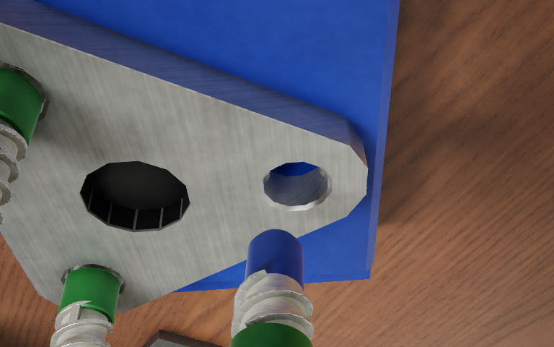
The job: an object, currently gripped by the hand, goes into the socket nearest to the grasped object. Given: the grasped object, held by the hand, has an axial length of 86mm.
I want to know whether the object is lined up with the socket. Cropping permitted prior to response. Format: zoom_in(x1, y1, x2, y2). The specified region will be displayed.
zoom_in(130, 17, 460, 347)
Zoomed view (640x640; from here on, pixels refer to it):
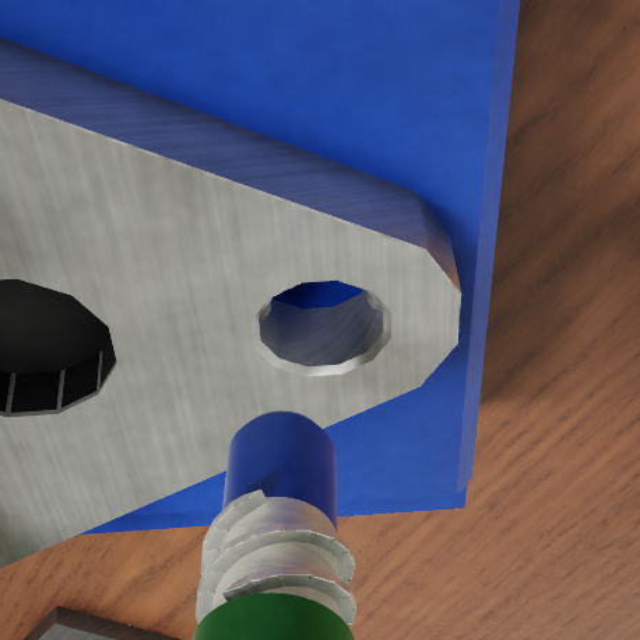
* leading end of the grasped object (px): (282, 443)
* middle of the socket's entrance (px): (322, 330)
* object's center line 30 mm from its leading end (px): (276, 594)
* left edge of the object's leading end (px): (235, 445)
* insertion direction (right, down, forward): [-0.04, -0.72, 0.69]
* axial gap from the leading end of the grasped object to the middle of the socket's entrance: 26 mm
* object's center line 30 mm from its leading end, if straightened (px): (292, 628)

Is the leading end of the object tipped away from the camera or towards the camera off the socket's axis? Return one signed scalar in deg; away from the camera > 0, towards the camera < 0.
14

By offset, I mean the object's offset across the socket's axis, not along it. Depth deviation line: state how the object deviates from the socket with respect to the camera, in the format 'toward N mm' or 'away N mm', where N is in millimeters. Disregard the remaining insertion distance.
toward 5 mm

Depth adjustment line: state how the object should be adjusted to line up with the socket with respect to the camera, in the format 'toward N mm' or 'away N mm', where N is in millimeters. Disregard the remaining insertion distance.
away 5 mm

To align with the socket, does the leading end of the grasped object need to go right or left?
right

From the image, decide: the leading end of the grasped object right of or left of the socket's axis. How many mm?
left, 7 mm

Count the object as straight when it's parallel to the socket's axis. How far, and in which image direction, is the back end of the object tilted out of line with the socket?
3° to the left

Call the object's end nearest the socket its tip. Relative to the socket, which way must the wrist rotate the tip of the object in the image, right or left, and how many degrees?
Left, 3 degrees
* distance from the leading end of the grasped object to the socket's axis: 9 mm
